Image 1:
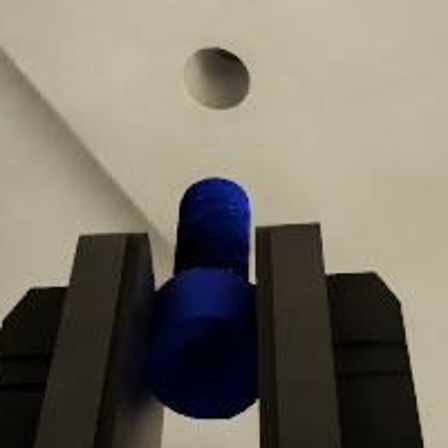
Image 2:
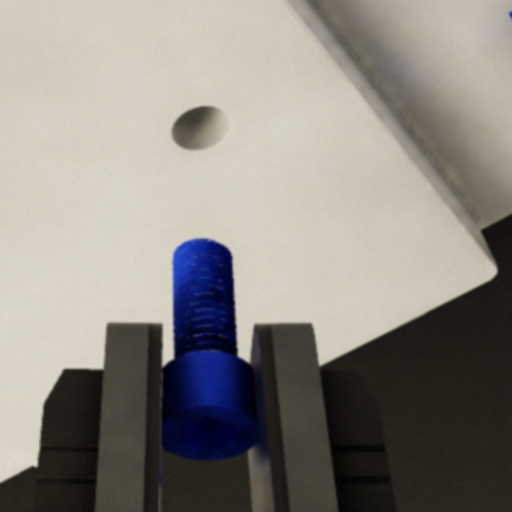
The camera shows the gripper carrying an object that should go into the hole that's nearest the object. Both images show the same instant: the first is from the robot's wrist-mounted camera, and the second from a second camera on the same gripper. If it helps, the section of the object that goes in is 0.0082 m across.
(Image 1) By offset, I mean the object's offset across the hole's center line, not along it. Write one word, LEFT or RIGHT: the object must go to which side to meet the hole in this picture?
LEFT
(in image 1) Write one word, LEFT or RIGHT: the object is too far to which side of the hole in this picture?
RIGHT
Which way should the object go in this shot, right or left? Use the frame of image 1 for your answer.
It should go left.
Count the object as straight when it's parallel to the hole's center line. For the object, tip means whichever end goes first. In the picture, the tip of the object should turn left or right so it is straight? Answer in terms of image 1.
right
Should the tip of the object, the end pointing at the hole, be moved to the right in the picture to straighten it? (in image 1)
Yes
